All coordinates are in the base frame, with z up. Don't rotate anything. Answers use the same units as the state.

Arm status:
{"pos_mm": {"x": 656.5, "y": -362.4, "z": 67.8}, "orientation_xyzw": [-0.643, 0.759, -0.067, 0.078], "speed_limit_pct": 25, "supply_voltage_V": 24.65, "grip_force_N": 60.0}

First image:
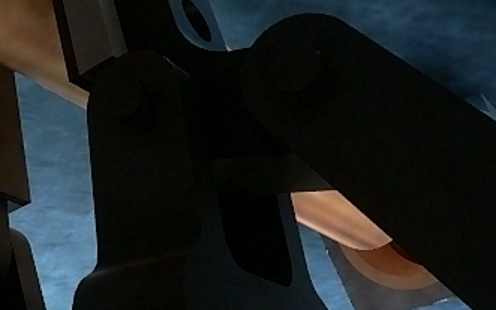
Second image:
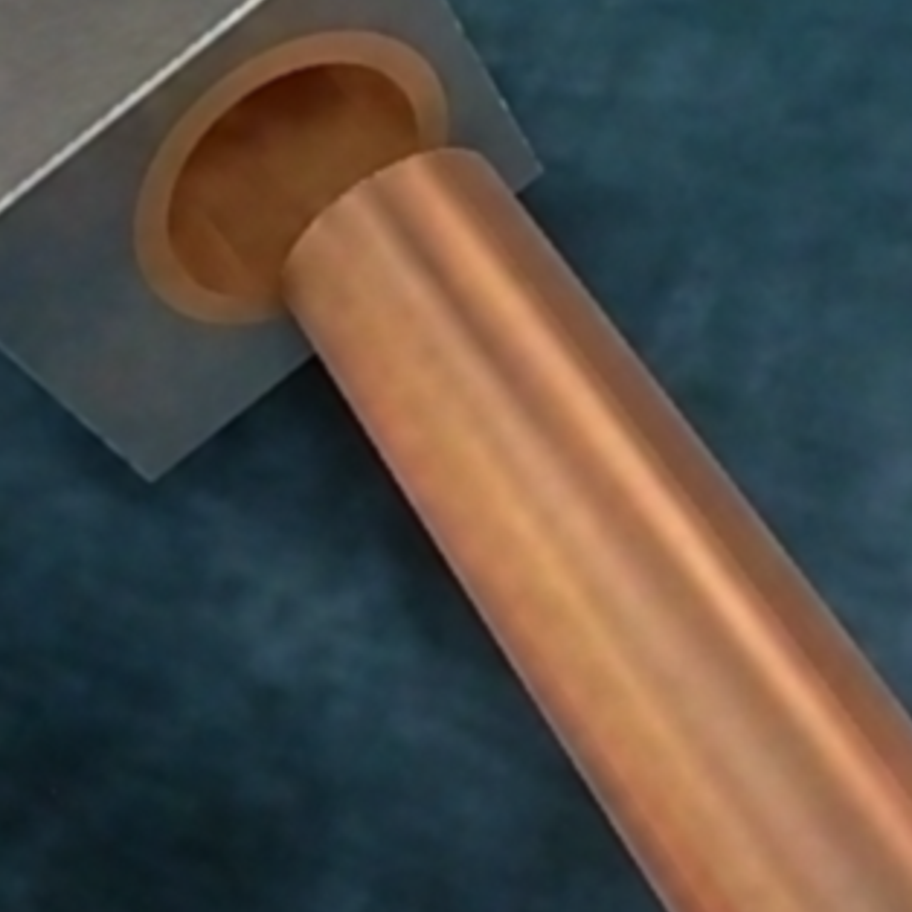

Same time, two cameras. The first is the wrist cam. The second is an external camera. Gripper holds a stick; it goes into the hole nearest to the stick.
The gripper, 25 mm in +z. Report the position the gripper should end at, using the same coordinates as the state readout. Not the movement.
{"x": 656.5, "y": -362.4, "z": 92.8}
